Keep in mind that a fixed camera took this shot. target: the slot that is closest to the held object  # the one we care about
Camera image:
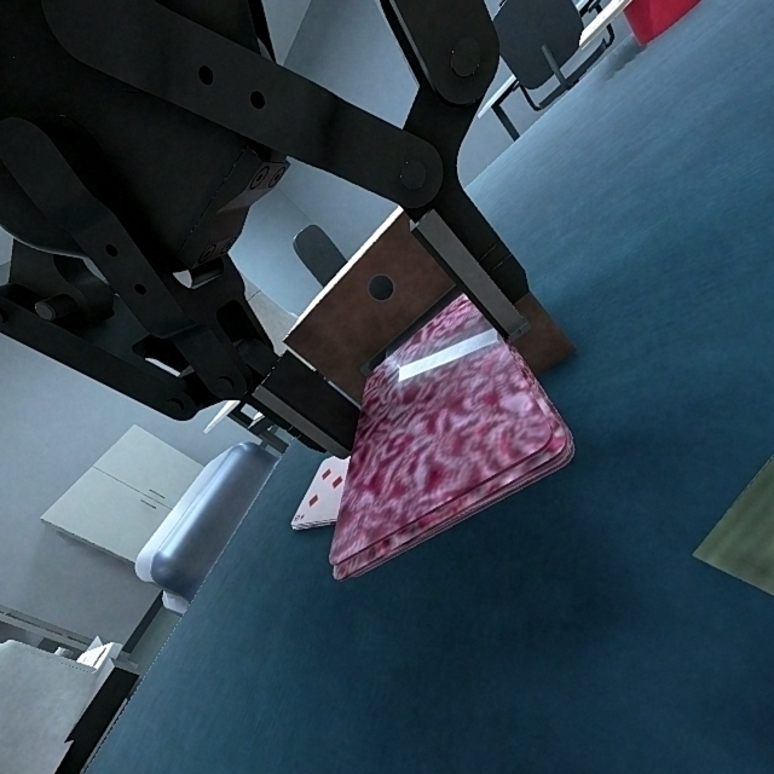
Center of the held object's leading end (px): [420, 338]
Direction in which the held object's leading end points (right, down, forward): [0.05, -0.52, 0.85]
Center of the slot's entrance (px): [422, 329]
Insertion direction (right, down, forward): [0.06, -0.53, 0.85]
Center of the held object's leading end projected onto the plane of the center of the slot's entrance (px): [419, 324]
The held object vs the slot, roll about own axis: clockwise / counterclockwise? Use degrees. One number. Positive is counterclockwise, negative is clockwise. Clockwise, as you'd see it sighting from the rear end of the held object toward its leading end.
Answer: 0
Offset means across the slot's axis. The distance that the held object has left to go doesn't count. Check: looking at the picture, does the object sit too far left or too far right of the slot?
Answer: Too far left
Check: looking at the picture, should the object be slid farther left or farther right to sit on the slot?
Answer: Farther right
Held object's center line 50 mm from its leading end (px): [426, 409]
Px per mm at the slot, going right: 2.3
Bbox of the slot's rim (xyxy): [368, 275, 483, 374]
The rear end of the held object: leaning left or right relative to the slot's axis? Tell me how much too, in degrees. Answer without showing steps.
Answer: Right, 1°
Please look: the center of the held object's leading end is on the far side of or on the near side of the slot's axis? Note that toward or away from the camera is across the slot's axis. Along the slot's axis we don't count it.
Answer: Near side
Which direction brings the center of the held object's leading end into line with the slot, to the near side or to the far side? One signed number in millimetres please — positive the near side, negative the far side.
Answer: -2.7
